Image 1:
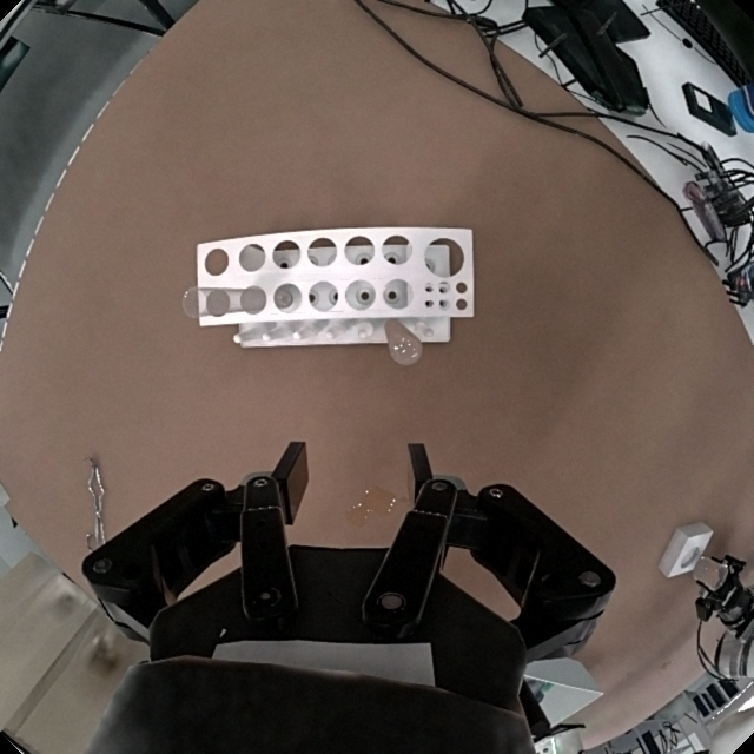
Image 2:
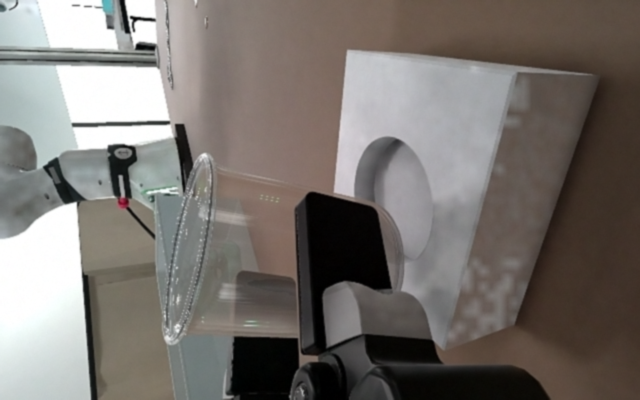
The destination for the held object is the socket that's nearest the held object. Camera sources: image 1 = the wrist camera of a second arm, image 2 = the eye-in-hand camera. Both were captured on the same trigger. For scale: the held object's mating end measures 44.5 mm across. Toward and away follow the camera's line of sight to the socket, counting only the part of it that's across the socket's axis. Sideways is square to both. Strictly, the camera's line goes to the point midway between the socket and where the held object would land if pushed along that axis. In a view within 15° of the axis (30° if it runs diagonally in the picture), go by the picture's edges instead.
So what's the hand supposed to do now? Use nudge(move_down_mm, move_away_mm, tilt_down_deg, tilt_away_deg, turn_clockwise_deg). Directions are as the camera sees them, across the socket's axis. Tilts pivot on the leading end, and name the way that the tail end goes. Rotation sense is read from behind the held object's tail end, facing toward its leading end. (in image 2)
nudge(-22.2, 10.1, 17, 5, 0)
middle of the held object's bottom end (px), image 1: (699, 567)
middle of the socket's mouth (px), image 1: (690, 557)
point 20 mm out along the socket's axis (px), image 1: (696, 563)
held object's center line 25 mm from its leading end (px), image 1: (707, 571)
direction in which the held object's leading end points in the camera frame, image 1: [0.08, 0.09, 0.99]
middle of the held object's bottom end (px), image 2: (365, 269)
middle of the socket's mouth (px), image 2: (387, 201)
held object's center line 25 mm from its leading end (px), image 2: (297, 260)
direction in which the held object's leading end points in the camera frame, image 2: [0.88, 0.19, 0.44]
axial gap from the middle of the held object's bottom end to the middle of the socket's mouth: 21.2 mm
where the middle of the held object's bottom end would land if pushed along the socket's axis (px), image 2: (416, 257)
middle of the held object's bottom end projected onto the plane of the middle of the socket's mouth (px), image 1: (693, 561)
